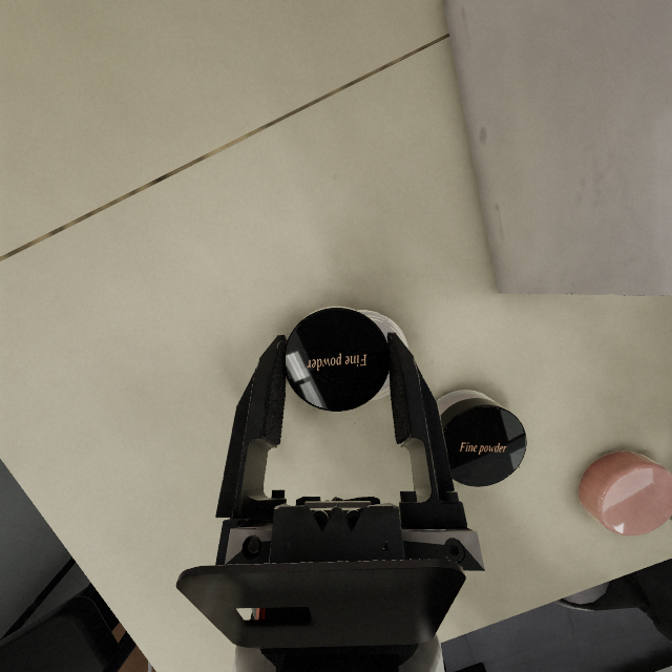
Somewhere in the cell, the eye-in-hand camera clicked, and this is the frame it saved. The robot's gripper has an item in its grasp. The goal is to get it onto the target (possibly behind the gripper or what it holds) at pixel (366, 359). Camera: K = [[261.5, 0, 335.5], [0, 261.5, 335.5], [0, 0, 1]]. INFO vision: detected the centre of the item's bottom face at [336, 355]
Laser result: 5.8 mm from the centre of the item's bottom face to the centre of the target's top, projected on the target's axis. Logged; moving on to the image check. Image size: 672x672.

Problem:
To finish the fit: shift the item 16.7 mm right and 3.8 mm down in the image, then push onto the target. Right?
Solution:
Yes. It's already straight, so go ahead.
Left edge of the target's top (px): [322, 360]
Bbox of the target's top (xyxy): [323, 316, 409, 400]
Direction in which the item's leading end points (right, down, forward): [-0.01, -0.16, 0.99]
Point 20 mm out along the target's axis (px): [372, 370]
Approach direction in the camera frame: [-0.02, -0.17, 0.99]
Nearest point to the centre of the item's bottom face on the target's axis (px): [368, 362]
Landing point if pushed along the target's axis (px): [336, 353]
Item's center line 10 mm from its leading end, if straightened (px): [336, 360]
